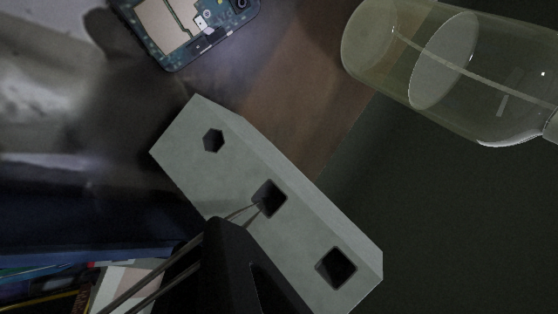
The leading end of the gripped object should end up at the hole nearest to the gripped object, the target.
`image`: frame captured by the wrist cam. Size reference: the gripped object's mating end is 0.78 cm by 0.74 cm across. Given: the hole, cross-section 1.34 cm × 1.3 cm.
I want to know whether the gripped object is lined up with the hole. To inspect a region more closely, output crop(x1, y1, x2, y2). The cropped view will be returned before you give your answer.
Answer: crop(210, 150, 310, 250)
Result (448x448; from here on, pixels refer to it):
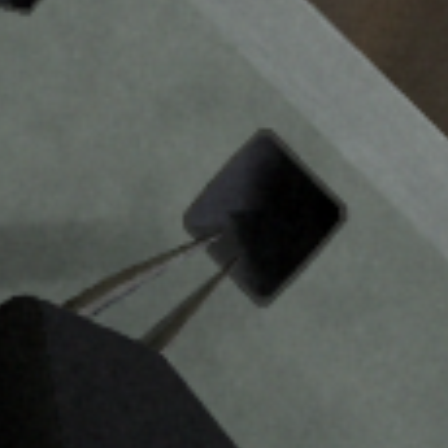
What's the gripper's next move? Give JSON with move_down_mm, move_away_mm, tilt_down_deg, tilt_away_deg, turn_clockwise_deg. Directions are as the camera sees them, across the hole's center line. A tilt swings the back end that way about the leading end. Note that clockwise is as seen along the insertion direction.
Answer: {"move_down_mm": -2.4, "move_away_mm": -0.1, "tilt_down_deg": -9, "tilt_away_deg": 6, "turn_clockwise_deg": -13}
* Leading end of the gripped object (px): [231, 244]
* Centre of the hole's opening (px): [263, 217]
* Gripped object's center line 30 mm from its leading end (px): [136, 315]
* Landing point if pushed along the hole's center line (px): [265, 239]
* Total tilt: 11 degrees
